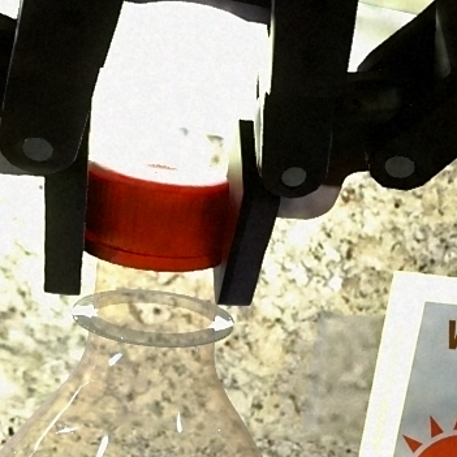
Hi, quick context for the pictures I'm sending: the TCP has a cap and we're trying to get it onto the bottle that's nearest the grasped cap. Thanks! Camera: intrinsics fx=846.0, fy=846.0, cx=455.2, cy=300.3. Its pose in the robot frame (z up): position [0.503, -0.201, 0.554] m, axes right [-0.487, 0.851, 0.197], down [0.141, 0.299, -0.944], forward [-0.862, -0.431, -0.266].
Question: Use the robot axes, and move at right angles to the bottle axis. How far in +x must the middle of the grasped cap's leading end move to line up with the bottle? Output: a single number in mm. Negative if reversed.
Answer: -1.4

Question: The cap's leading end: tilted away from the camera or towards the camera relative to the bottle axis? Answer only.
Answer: Away

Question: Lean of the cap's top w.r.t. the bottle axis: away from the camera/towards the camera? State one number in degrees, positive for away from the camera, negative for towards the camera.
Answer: -3

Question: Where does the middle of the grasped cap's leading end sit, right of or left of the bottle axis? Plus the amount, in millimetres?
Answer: Left, 2.0 mm

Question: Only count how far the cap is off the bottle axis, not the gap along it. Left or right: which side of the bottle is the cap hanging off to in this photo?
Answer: left

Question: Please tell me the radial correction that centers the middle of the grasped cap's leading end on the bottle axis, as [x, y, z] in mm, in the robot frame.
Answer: [-1.4, 1.4, 0.0]

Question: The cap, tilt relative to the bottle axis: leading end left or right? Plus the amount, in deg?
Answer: 0°

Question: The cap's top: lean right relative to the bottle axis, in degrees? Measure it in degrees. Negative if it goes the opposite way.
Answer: 0

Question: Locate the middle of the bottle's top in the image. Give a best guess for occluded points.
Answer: (156, 311)

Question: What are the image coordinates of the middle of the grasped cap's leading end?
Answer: (153, 247)

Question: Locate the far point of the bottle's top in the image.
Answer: (158, 288)

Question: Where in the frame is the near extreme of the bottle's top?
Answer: (153, 339)

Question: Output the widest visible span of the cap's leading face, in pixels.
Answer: 149 px

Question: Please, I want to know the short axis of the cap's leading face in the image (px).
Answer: 44 px

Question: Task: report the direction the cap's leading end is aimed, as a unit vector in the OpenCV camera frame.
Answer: [-0.22, 0.92, 0.31]

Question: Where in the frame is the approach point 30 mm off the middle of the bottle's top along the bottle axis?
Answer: (171, 174)

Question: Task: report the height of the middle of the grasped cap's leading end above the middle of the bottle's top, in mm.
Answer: 14.1 mm

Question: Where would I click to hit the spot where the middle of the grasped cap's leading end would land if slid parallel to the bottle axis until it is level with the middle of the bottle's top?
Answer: (146, 311)

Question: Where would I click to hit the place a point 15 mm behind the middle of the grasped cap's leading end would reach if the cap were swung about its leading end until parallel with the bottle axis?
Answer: (160, 177)

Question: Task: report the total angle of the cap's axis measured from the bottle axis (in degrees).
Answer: 3°
